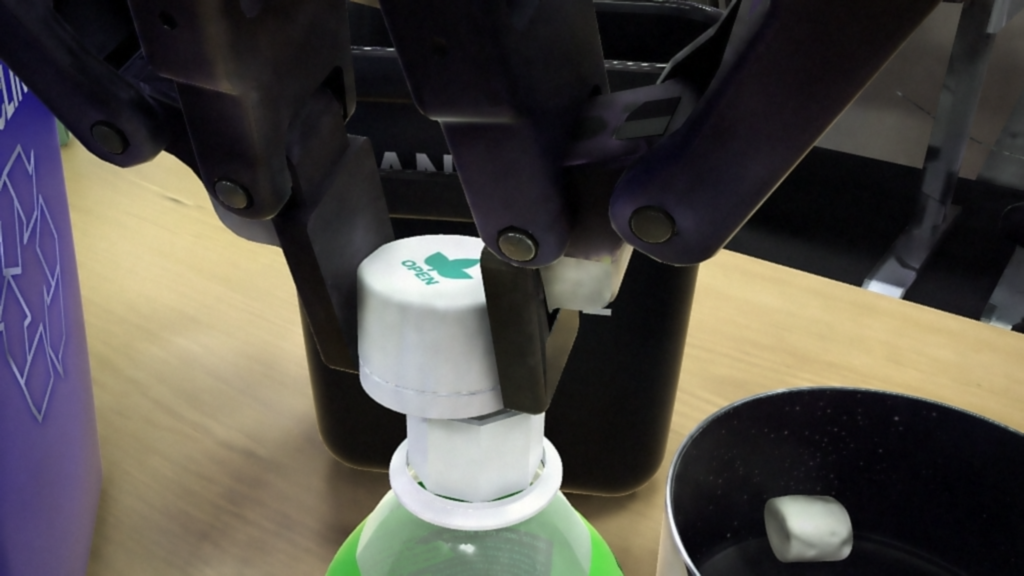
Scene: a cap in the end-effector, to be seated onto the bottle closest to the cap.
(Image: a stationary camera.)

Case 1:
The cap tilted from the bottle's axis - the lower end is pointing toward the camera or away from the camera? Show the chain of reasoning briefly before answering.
If it were straight, the cap would be seen about 57° from end-on
It's seen about 60° from end-on
Its top leans 60 - 57 = 3° away from the camera, so its lower end points toward the camera
Answer: toward
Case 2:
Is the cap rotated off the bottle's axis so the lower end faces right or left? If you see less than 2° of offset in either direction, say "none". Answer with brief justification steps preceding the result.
Lower end at [445, 374]
20 mm back along its center line: [447, 269]
If it were straight, that would be at [443, 272]
The difference has a component of 3.3 px right
At about 6.07 px/mm, that's 3.3 / 6.07 = 0.5 mm
Its top leans asin(0.5 / 20) = 1° that way, so its lower end points left
Answer: none
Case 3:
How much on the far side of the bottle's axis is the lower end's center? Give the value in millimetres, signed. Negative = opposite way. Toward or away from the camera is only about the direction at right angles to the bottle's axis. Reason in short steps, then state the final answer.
Lower end at [445, 374], bottle at [476, 383]
Gap along the axis ≈ 2.9 mm
Pushed straight on, it lands at [445, 387]
Its miss has a component of 3.6 px toward the camera
Scale that way ≈ 3.19 px/mm
Offset = 3.6 / 3.19 = 1.1 mm
Answer: -1.1
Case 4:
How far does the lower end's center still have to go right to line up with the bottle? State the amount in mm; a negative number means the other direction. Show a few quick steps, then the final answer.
Lower end at [445, 374], bottle at [476, 383]
Gap along the axis ≈ 2.9 mm
Pushed straight on, it lands at [445, 387]
Its miss has a component of 30.7 px left
Scale that way ≈ 5.66 px/mm
Offset = 30.7 / 5.66 = 5.4 mm
Answer: 5.4
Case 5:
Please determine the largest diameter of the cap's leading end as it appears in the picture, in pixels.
171
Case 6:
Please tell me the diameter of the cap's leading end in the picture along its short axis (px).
87
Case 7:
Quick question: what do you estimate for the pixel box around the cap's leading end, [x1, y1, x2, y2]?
[360, 334, 530, 421]
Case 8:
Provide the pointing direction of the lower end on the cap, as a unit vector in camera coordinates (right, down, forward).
[-0.04, 0.91, 0.42]
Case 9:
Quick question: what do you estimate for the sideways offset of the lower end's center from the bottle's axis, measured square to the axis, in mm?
5.5
